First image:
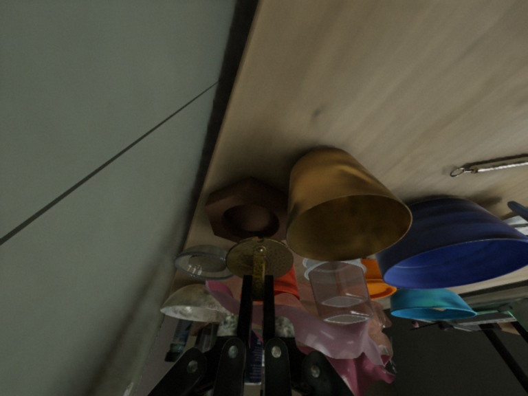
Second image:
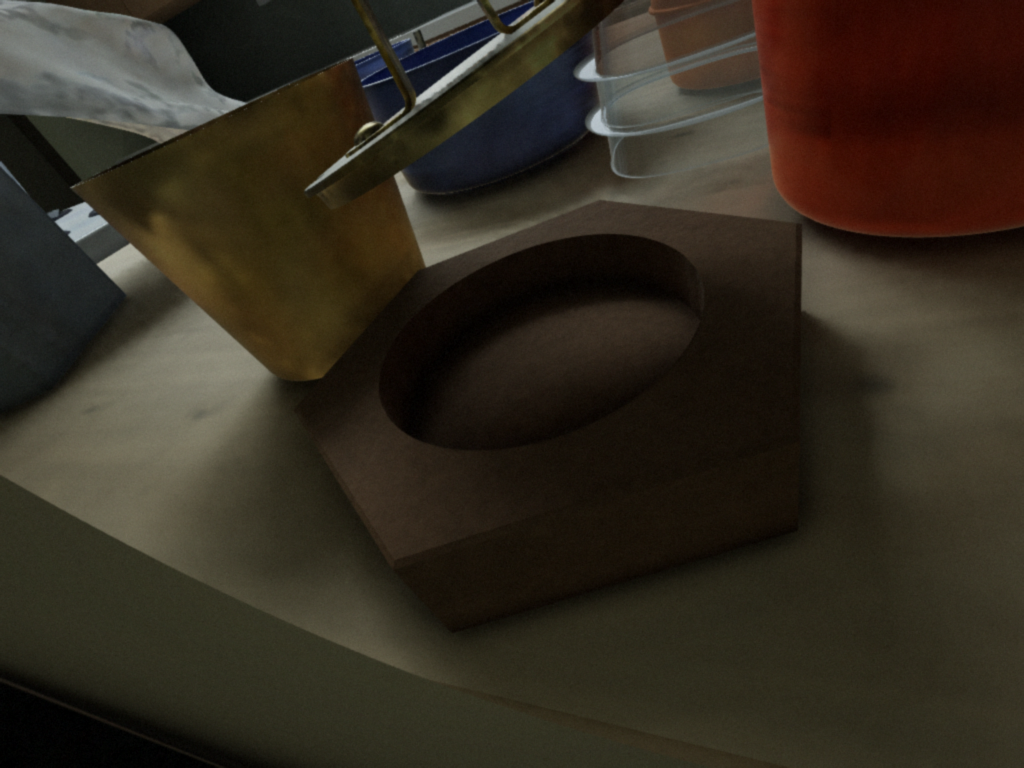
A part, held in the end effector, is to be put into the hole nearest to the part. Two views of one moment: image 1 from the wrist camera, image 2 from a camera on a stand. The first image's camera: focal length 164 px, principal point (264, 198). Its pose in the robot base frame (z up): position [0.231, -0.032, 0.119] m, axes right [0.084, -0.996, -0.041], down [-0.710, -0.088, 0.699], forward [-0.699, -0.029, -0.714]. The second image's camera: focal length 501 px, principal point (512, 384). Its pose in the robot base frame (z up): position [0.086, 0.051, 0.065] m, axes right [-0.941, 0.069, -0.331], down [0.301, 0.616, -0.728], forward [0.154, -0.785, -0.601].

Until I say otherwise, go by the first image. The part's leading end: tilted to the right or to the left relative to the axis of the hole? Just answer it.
Left
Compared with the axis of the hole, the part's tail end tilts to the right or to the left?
Right
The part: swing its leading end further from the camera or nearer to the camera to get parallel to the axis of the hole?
Nearer
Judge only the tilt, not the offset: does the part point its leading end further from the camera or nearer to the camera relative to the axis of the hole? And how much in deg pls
Further, 12°
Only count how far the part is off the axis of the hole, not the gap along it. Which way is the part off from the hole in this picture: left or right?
right
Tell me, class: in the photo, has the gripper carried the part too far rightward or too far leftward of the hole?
It has carried it too far rightward.
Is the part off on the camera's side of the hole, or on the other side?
the other side
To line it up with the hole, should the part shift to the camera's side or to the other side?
the camera's side
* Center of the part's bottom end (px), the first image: (259, 258)
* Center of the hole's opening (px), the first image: (250, 224)
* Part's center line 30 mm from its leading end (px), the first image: (260, 293)
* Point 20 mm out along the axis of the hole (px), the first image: (248, 241)
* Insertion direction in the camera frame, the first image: [0.04, -0.70, 0.71]
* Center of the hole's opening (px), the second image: (531, 320)
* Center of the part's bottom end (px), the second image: (473, 98)
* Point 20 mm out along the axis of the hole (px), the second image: (491, 216)
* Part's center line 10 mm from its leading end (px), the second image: (434, 31)
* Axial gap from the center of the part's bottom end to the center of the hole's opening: 34 mm
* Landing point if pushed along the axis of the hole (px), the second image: (539, 284)
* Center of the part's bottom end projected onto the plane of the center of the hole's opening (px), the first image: (261, 227)
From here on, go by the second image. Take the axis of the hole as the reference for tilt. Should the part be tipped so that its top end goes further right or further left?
right
